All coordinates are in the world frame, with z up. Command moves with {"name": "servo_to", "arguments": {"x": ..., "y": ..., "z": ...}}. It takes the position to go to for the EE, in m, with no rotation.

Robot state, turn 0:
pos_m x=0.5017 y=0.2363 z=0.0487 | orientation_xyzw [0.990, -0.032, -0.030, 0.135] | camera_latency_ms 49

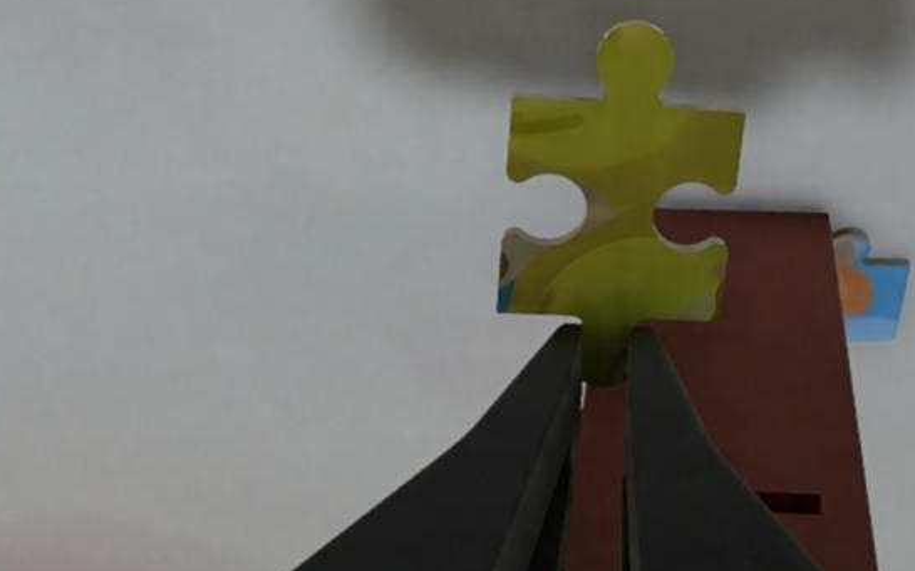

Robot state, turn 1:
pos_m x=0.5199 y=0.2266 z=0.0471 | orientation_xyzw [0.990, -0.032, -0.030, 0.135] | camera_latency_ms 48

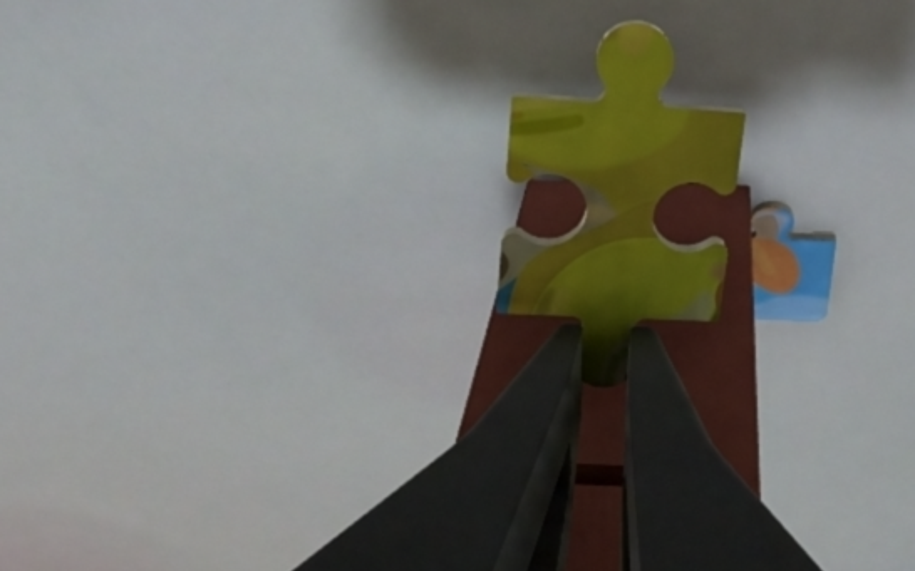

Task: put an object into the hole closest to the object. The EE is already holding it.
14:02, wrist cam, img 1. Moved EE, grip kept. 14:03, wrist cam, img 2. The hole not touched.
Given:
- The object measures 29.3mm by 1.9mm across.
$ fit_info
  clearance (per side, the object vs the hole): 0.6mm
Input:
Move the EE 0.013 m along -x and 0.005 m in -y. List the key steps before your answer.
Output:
Now at x=0.5199 y=0.2266 z=0.0471
Move by x=-0.0130 y=-0.0050 z=0.0000
x: 0.5199 - 0.0130 = 0.5069
y: 0.2266 - 0.0050 = 0.2216
z: 0.0471 + 0.0000 = 0.0471
Final answer: {"name": "servo_to", "arguments": {"x": 0.5069, "y": 0.2216, "z": 0.0471}}
